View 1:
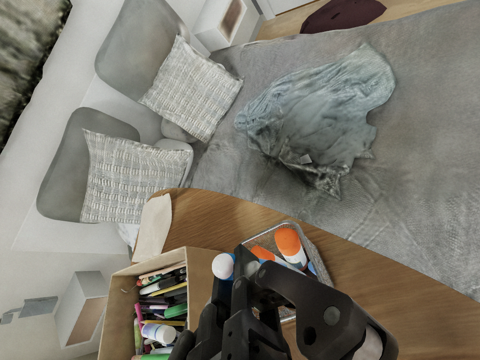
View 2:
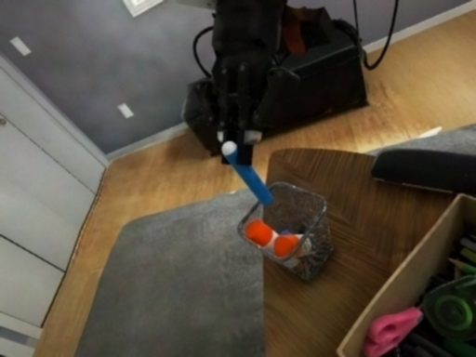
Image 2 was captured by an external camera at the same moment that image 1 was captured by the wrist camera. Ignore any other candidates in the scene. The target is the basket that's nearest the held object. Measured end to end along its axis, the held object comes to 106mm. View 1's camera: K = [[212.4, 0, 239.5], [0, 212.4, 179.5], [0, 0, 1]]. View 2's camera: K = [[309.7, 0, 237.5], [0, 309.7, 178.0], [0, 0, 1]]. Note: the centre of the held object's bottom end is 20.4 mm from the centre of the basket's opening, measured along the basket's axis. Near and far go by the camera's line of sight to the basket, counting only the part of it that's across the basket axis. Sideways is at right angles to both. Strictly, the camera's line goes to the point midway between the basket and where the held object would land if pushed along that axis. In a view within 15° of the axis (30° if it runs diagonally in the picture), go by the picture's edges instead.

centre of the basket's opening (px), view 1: [274, 270]
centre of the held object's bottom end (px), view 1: [280, 271]
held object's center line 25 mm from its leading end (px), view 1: [270, 270]
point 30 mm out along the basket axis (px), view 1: [262, 269]
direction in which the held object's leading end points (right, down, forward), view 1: [0.56, 0.36, 0.75]
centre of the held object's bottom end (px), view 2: [267, 200]
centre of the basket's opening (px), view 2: [279, 217]
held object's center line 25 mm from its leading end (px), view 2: [258, 188]
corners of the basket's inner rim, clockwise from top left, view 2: [275, 181], [327, 202], [283, 261], [235, 230]
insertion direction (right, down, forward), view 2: [0.47, 0.62, 0.64]
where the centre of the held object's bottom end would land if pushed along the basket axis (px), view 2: [273, 208]
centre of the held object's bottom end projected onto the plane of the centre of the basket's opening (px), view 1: [288, 271]

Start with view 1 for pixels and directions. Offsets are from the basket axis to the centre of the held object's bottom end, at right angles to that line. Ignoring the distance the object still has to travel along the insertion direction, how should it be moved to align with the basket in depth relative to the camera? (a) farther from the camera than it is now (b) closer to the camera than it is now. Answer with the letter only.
a

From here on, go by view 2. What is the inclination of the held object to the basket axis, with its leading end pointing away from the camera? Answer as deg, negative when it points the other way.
0

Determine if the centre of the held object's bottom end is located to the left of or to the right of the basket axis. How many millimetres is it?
0 mm
